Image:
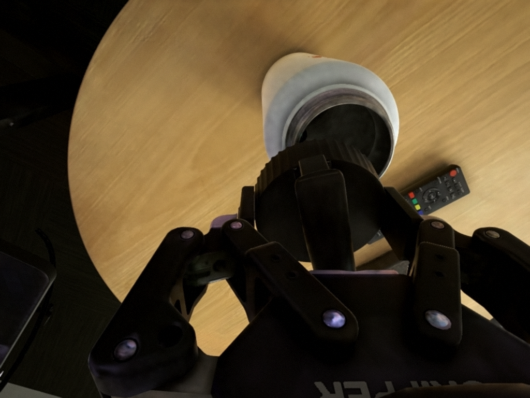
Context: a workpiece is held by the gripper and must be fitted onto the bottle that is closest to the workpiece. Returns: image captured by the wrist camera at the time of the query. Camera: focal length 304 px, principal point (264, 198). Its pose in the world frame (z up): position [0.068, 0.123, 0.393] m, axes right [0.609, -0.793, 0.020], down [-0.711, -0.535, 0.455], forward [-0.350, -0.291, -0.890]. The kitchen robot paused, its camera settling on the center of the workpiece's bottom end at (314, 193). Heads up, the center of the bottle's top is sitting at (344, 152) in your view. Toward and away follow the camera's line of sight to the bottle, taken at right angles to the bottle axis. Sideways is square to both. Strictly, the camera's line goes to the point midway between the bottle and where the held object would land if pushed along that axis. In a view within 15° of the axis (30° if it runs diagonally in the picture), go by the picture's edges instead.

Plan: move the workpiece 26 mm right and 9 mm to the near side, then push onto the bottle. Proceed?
No. Tilt the workpiece's back end 5° right and 8° to the near side, pivoting on its leading end. Then make that move, and slide it straight on.
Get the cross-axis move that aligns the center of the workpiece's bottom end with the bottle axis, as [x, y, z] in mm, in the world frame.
[27.2, -0.6, 0.0]
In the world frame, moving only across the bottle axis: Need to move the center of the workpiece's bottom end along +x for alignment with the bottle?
Yes
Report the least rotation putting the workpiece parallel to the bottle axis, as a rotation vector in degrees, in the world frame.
[-6, 7, 0]
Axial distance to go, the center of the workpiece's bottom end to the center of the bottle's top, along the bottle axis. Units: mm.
10 mm
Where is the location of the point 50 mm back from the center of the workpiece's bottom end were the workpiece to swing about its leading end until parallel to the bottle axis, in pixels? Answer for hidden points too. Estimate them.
(334, 246)
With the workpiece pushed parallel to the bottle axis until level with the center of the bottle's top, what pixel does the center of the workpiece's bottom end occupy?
(311, 186)
